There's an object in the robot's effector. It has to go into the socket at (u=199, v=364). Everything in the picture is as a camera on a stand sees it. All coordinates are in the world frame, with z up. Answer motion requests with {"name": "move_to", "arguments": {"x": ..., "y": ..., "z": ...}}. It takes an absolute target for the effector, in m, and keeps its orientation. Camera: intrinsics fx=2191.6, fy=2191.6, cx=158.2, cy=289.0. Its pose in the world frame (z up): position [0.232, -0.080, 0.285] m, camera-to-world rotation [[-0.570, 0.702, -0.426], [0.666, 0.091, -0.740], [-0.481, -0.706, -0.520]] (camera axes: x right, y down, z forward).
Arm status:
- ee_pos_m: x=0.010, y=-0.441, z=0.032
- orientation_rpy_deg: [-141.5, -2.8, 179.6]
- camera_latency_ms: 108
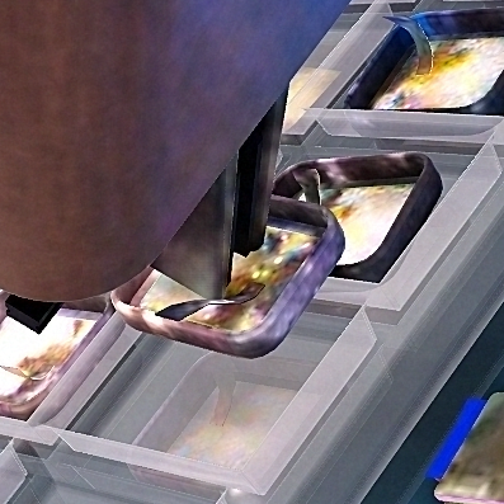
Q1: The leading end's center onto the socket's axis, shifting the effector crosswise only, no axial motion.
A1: {"name": "move_to", "arguments": {"x": 0.029, "y": -0.441, "z": 0.032}}
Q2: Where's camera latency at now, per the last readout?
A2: 108 ms
